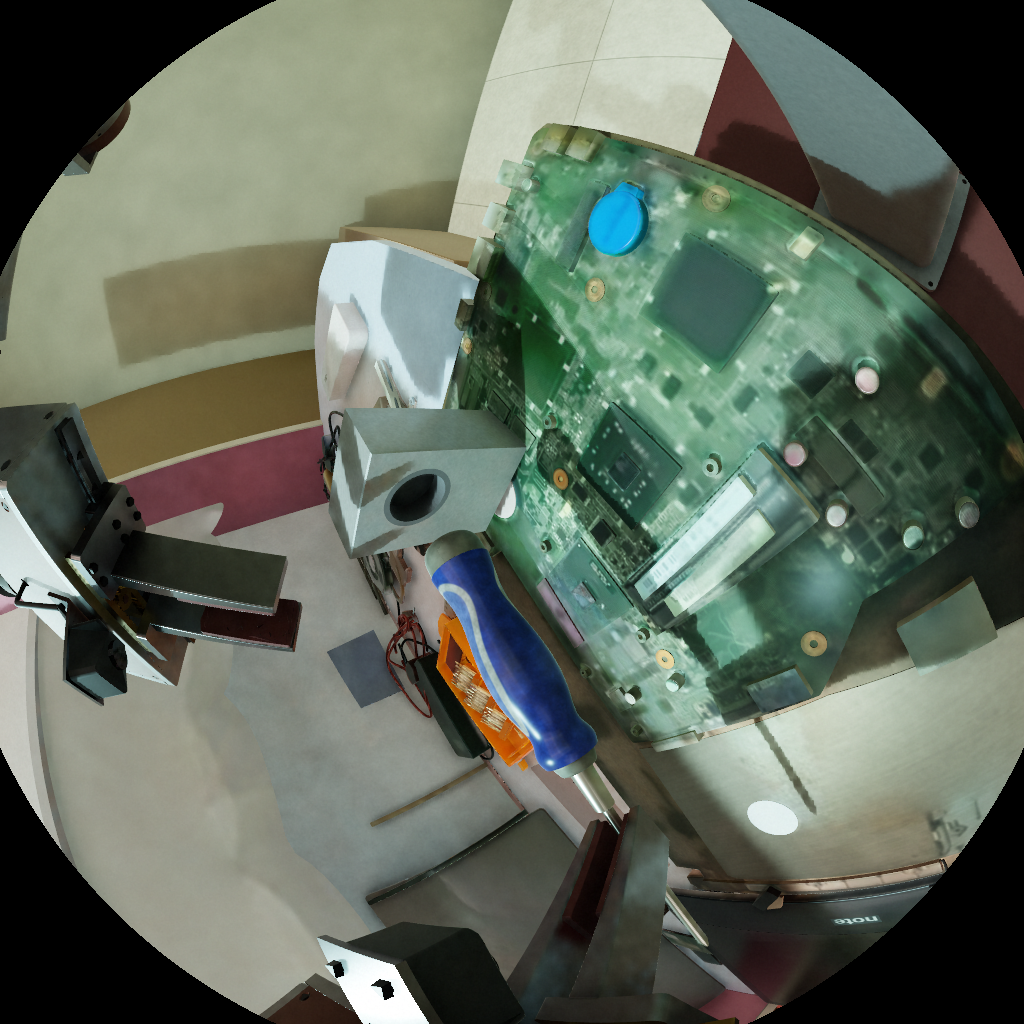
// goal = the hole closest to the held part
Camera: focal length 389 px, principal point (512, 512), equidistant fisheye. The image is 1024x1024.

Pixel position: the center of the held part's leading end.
(445, 539)
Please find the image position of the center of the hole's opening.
(418, 498)
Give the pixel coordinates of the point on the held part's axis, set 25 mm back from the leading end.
(477, 597)
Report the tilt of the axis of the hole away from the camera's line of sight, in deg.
51.4
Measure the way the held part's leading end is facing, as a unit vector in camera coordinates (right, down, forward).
[-0.50, -0.78, 0.39]
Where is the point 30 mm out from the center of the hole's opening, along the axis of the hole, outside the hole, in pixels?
(454, 552)
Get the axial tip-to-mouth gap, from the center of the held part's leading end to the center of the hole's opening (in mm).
23.4
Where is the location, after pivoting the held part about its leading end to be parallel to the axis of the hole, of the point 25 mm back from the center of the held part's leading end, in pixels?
(481, 590)
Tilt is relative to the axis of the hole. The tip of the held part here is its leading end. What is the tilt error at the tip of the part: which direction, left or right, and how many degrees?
Right, 6.1°
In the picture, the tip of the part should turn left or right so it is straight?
left
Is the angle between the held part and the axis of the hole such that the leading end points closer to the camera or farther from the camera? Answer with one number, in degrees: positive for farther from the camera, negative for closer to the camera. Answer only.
-6.8
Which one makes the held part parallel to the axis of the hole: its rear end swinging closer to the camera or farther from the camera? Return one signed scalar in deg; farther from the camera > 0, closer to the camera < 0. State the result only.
-6.8
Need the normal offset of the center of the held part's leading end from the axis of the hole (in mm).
0.1
